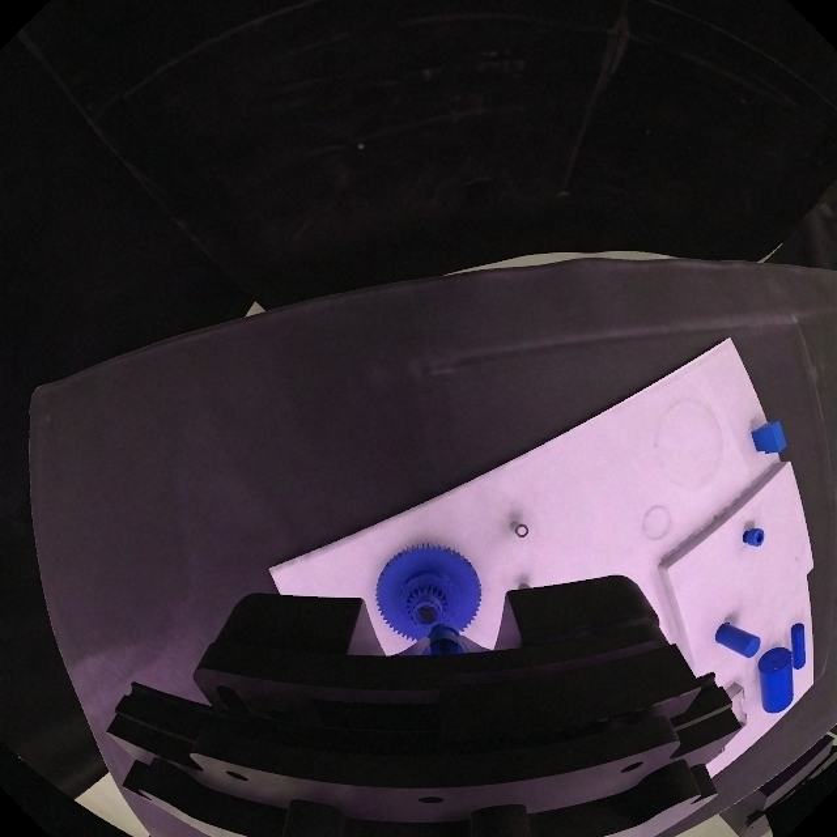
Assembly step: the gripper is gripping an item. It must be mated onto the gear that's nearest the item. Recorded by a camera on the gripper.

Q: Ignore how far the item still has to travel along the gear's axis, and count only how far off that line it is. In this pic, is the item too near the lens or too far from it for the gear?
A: Too far

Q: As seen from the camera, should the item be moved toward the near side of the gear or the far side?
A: near

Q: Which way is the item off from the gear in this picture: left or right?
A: right

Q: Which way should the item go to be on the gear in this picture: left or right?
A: left
